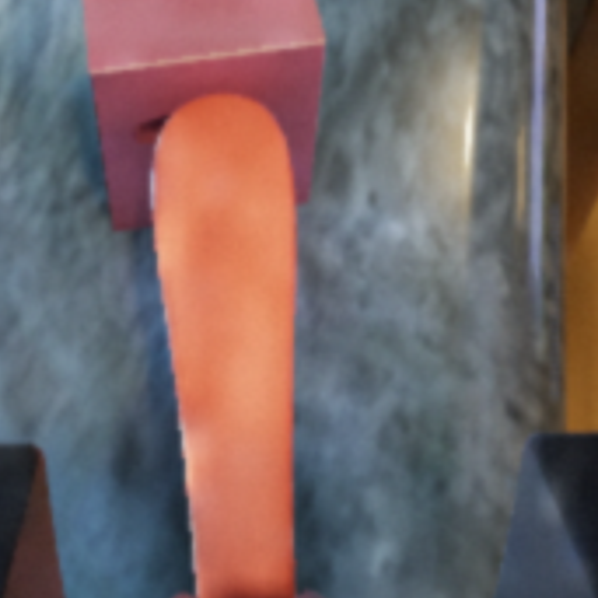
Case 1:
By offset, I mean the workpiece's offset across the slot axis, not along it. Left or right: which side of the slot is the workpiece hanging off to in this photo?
right
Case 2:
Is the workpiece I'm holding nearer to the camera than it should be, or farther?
It's nearer than it should be.
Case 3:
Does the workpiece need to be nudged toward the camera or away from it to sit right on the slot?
Away from it
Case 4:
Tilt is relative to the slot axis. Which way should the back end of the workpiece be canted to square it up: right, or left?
It should be canted right.
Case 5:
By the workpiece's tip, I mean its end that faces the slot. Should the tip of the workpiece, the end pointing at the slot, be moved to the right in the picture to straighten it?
No
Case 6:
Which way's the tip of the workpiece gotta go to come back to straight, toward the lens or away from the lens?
Away
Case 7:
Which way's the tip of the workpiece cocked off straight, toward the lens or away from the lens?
Toward
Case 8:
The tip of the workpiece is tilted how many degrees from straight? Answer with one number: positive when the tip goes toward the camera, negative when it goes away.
+6°
